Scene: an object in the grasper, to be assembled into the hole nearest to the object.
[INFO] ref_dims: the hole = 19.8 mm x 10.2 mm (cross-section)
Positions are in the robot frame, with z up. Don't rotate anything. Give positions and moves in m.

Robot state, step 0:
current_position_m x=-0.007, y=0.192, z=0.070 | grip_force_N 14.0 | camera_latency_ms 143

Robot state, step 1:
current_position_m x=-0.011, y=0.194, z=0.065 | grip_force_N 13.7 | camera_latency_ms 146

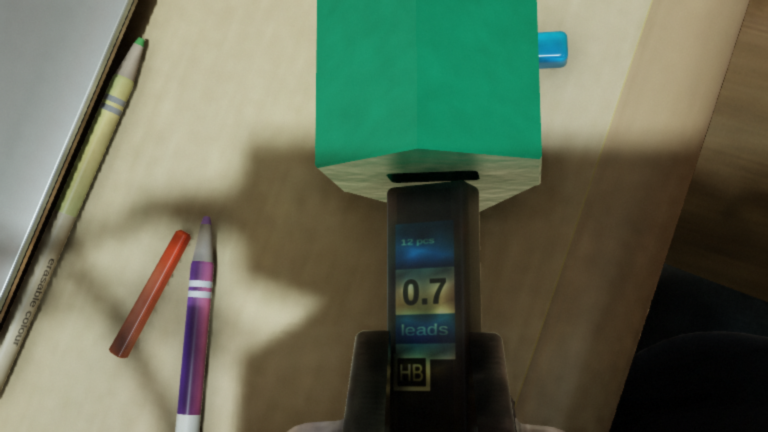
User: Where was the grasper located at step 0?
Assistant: x=-0.007, y=0.192, z=0.070
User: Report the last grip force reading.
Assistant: 13.7 N
